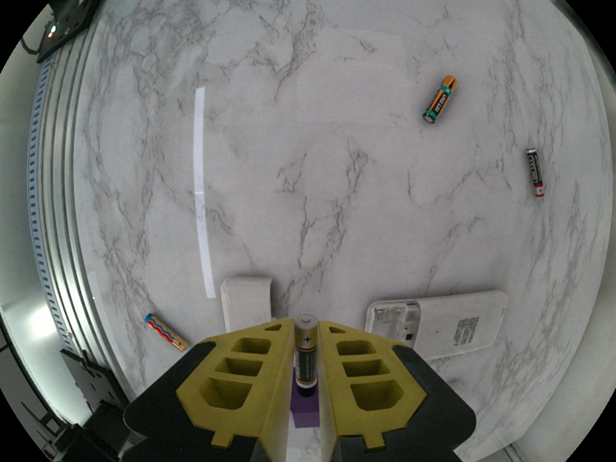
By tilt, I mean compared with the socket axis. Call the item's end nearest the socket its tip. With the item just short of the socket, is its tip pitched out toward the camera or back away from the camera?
Out toward the camera

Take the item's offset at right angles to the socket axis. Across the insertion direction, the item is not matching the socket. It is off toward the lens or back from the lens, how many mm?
Toward the lens, 3.4 mm.
